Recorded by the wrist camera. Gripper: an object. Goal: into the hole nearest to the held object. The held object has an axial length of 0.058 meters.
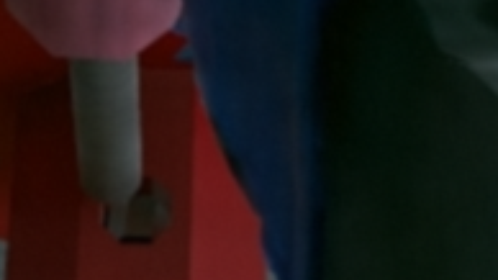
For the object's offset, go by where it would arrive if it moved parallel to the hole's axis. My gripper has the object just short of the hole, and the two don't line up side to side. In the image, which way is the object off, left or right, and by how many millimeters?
Left, 2.0 mm
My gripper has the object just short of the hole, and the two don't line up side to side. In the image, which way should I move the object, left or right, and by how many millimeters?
Right, 2.0 mm
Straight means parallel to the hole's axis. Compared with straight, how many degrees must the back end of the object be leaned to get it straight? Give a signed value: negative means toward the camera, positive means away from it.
-6°
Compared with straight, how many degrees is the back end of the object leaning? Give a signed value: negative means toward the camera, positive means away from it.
+6°
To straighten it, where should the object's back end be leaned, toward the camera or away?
It should be leaned toward the camera.
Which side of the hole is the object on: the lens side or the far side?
the far side
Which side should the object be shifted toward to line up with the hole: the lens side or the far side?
the lens side
